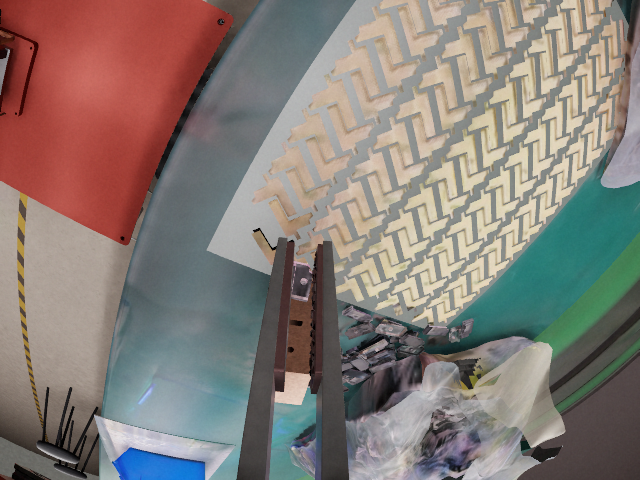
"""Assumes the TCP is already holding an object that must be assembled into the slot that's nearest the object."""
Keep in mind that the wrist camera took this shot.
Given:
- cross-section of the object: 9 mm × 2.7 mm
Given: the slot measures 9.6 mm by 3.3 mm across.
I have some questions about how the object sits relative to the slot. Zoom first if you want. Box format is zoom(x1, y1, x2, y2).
zoom(240, 250, 350, 360)
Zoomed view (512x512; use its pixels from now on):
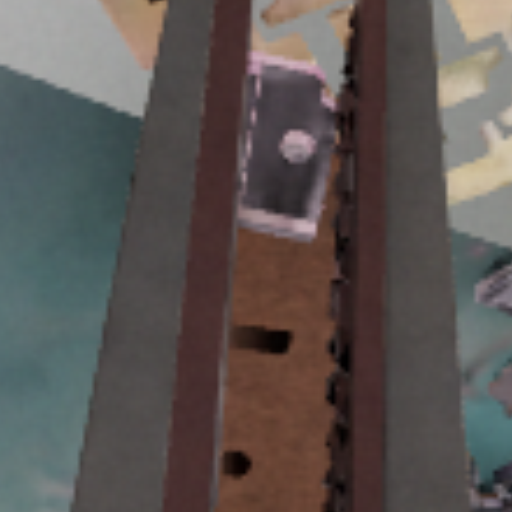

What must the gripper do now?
Swing the object's tail end 4° to the far side, pivoting on its leading end. Turn it 7° counterclockwise, as seen from its tail end. Shift the object 0.21 cm to the near side. Then slide it straight in.

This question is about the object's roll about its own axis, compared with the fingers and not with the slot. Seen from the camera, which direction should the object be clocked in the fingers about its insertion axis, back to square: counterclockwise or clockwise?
counterclockwise

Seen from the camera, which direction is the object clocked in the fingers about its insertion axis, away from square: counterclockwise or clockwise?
clockwise
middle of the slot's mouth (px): (244, 337)
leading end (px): (270, 223)
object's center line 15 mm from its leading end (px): (289, 118)
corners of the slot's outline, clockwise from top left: (200, 318), (291, 331), (290, 356), (197, 342)
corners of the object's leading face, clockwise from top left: (228, 203), (318, 223), (313, 244), (222, 224)
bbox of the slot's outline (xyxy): [197, 318, 291, 356]
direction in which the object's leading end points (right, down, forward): [-0.16, 0.76, 0.63]
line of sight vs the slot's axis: 40°
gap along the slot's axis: 1.52 cm
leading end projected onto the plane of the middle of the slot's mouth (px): (249, 322)
